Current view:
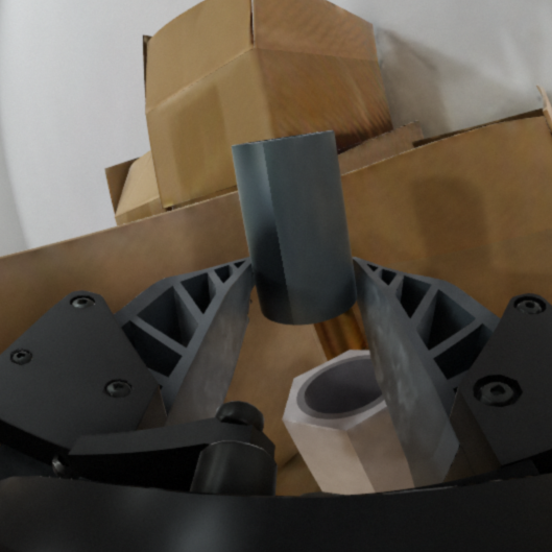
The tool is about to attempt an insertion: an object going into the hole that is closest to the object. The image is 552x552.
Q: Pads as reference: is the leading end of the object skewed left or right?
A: Right
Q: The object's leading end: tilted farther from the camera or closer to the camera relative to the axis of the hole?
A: Farther
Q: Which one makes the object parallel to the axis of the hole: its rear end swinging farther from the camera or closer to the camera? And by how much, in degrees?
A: 6° farther
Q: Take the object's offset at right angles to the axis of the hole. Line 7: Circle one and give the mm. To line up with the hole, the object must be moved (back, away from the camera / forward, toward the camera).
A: Back, away from the camera, 4 mm
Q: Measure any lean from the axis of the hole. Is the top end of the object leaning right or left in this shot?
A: Right.
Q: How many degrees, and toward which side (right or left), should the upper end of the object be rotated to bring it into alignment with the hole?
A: 10° to the left
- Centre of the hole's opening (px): (348, 384)
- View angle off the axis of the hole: 56°
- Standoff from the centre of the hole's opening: 35 mm
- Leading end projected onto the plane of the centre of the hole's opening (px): (345, 392)
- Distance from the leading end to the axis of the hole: 4 mm
